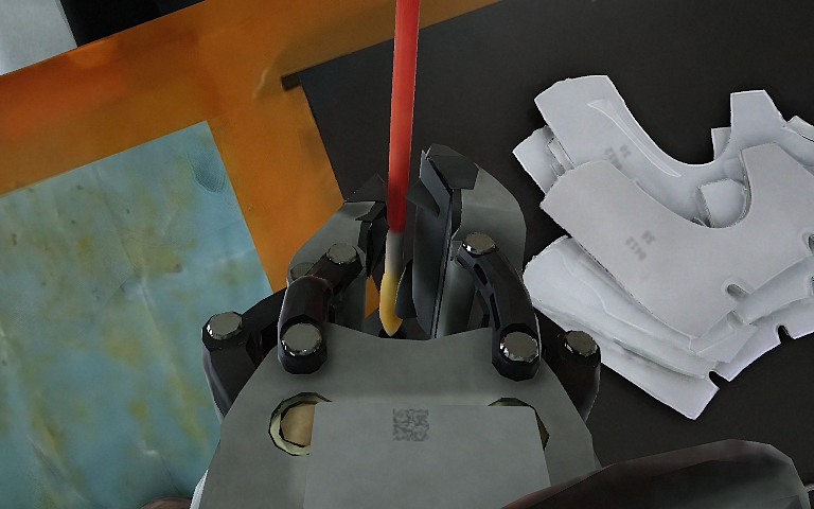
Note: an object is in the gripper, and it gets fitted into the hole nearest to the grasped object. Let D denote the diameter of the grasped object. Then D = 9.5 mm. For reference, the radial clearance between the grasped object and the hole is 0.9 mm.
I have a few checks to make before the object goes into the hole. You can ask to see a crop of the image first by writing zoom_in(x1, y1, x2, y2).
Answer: zoom_in(350, 270, 460, 380)
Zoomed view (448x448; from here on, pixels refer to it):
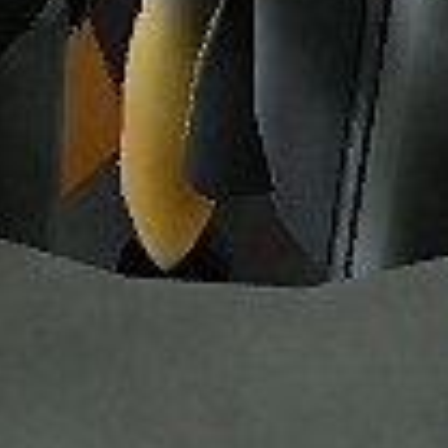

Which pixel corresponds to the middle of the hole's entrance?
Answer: (174, 263)

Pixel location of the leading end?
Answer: (166, 270)

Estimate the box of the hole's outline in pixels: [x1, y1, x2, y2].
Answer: [117, 217, 232, 310]

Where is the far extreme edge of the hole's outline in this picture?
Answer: (165, 218)

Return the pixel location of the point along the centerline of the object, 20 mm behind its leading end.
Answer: (174, 104)

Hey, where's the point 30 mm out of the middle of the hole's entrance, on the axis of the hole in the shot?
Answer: (126, 43)

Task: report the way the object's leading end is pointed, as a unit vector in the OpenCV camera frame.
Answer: [-0.06, 0.83, 0.55]

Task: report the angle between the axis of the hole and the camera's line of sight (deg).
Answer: 40°

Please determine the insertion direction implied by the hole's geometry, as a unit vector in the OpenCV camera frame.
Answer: [0.13, 0.73, 0.67]

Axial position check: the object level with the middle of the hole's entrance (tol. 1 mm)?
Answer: Yes

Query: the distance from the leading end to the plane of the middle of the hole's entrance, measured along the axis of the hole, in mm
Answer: 0.8 mm

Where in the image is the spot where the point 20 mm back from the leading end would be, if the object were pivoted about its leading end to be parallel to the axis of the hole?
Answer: (133, 128)

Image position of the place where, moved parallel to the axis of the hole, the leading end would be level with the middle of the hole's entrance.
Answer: (167, 276)

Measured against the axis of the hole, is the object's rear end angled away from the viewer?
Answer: Yes

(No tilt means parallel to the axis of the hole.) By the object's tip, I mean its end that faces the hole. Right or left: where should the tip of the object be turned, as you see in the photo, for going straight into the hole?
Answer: right

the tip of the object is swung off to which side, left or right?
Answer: left
